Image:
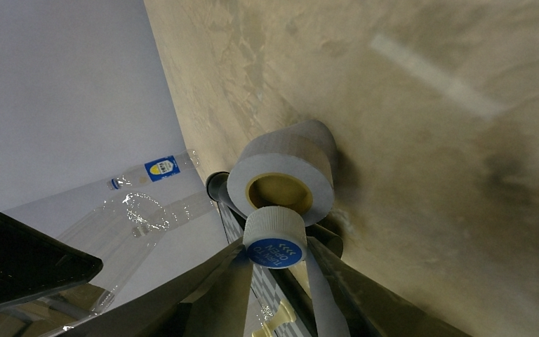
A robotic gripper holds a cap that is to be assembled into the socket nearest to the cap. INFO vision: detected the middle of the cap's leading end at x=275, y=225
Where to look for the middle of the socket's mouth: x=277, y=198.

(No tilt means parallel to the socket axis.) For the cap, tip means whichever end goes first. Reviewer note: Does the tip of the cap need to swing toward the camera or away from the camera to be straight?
The tip needs to swing 4° toward the camera.
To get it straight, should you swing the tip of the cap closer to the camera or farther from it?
closer
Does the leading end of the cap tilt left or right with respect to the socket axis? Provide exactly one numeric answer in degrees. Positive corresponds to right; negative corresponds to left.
-7
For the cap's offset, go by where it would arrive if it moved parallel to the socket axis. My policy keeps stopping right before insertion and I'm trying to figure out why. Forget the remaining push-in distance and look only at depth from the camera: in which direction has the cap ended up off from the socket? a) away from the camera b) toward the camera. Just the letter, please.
a
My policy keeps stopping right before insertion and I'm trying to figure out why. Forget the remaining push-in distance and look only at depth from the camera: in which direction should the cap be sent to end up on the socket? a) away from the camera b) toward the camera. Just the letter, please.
b
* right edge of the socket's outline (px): x=308, y=204
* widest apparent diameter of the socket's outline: 61 px
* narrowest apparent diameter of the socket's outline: 40 px
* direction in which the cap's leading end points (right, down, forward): [0.05, -0.58, 0.81]
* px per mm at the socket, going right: 1.9
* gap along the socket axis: 8.2 mm
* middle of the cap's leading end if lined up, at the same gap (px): x=275, y=211
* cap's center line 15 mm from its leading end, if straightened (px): x=269, y=254
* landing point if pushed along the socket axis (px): x=277, y=212
